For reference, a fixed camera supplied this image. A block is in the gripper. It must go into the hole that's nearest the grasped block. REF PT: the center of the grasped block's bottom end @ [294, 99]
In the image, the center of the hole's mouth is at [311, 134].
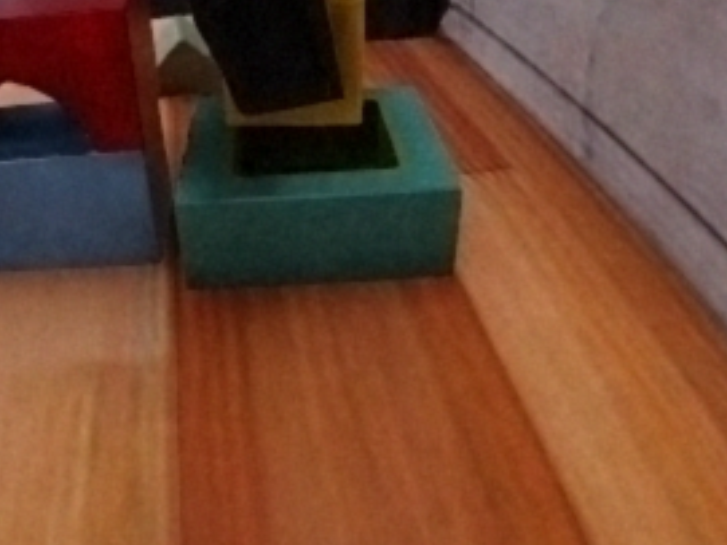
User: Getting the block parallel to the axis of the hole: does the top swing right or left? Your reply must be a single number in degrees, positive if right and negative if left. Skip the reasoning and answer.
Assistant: -1.7
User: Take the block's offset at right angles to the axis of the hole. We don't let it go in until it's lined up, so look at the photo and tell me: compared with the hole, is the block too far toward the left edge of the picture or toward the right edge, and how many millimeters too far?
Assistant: Toward the left edge, 3.5 mm
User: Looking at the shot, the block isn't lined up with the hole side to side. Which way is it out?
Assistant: Left
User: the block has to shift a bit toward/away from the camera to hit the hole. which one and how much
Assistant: toward, 12.3 mm
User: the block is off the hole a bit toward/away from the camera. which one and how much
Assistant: away, 12.3 mm
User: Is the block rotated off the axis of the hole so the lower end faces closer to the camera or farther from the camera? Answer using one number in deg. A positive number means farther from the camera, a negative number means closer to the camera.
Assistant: 0.6
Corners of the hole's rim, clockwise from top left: [237, 107], [376, 99], [400, 168], [231, 177]
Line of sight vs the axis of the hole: 62.9°
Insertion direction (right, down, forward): [0.09, 0.86, 0.50]
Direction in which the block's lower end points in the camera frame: [0.06, 0.86, 0.51]
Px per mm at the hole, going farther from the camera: 2.1
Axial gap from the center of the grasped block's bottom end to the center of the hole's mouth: 3.0 mm
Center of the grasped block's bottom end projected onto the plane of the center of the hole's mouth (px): [294, 111]
